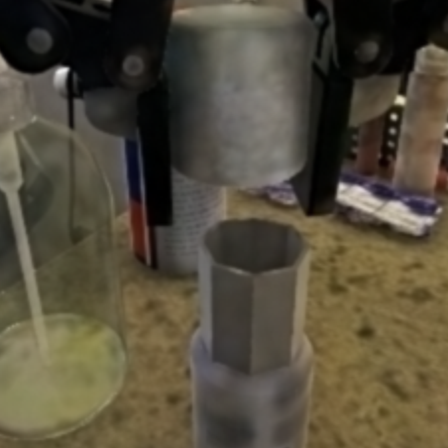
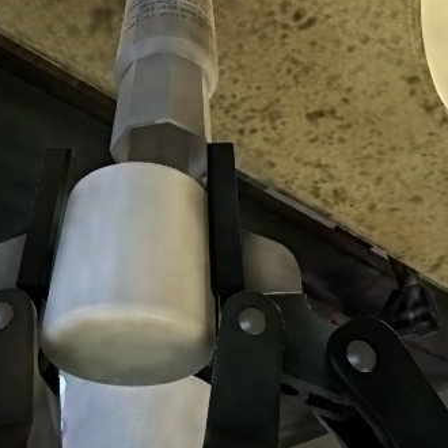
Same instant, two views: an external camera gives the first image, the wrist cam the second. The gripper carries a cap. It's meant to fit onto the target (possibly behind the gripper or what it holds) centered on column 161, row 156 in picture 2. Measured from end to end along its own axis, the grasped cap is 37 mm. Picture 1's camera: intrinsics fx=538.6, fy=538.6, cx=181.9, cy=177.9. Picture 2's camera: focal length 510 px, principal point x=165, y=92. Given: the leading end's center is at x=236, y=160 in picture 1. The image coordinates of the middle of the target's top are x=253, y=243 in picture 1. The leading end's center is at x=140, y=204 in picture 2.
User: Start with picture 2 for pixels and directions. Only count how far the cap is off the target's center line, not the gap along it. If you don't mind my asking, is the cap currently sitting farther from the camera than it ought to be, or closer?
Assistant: closer

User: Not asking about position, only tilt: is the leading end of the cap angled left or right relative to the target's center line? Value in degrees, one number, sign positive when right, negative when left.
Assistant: -0.7

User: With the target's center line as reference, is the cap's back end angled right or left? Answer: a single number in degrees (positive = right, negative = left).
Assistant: 0.7
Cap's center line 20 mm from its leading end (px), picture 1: x=238, y=85
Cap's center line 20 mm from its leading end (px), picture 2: x=136, y=278
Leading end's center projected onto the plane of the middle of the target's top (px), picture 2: x=145, y=142
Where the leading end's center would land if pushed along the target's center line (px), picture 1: x=235, y=233
